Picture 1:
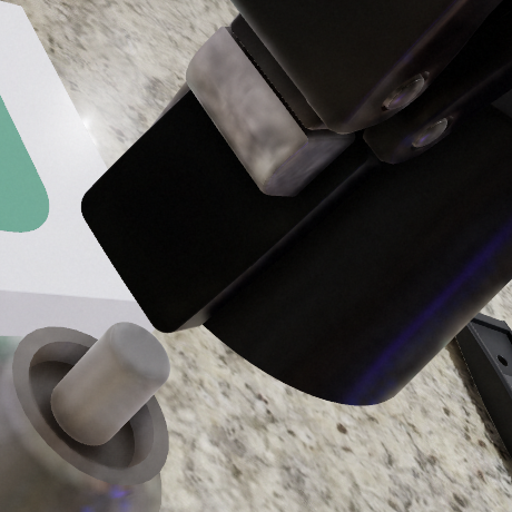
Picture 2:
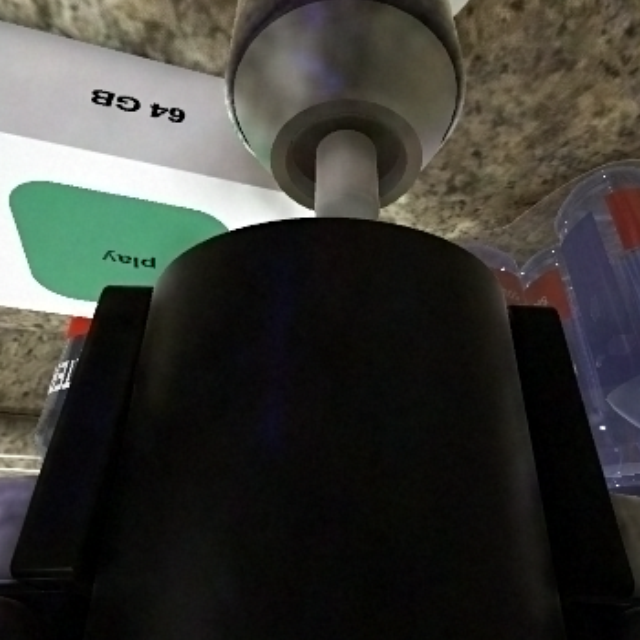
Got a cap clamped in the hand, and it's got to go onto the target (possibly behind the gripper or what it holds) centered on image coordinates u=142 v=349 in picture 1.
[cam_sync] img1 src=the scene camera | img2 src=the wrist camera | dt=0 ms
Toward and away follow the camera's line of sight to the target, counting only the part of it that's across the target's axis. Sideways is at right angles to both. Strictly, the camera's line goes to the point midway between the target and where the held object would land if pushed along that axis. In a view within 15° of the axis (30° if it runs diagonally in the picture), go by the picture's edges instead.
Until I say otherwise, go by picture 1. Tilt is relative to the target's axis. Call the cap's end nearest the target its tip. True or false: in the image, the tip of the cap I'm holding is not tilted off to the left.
True
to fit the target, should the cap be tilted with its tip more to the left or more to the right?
left
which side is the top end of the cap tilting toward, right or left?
left
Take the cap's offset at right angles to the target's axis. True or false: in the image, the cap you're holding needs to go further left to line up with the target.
True
